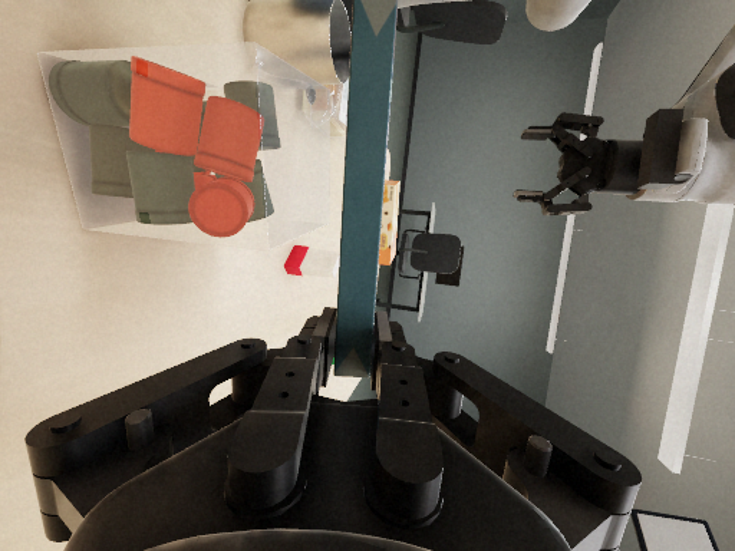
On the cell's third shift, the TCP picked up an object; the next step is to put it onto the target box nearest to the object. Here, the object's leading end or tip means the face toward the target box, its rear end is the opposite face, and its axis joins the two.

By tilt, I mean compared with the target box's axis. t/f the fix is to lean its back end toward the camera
true
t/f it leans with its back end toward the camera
false
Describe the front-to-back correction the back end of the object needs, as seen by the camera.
Leaning toward the camera
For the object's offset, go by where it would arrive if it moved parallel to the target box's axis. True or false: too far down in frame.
True
